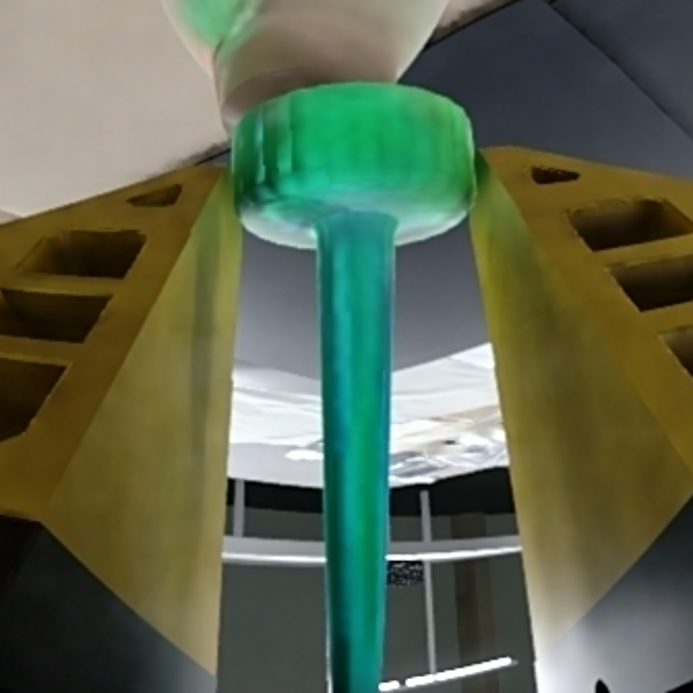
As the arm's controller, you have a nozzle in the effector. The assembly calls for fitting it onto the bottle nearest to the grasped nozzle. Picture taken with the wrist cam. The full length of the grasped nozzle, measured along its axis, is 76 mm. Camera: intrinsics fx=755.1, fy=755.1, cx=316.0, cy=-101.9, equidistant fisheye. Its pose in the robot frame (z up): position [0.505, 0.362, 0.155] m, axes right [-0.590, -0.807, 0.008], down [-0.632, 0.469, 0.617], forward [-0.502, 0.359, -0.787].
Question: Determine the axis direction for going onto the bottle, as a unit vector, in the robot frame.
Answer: [0.00, 0.00, -1.00]

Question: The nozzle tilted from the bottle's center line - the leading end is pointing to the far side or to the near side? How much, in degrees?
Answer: 10 degrees to the near side

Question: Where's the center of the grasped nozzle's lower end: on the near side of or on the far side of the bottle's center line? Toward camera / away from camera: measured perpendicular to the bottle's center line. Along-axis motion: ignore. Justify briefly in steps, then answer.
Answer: Leading end at [351, 134], bottle at [305, 120]
Gap along the axis ≈ 4.2 mm
Pushed straight on, it lands at [350, 109]
Its miss has a component of 10.1 px to the near side
Scale that way ≈ 4.1 px/mm
Offset = 10.1 / 4.1 = 2.5 mm
Answer: near side

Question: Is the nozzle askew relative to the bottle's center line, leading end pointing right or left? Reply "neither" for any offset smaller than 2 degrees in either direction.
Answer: neither

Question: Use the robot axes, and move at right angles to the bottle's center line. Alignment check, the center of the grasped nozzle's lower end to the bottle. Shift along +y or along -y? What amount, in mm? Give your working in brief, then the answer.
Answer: Move right ≈ -6.2 mm, along [-0.57, -0.82, 0.00]
Move to the far side ≈ 2.5 mm, along [-0.82, 0.57, 0.00]
y: -6.2 × -0.82 + 2.5 × 0.57 = 6.5 mm
Answer: 6.5 mm +y

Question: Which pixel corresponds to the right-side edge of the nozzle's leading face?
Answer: [468, 127]
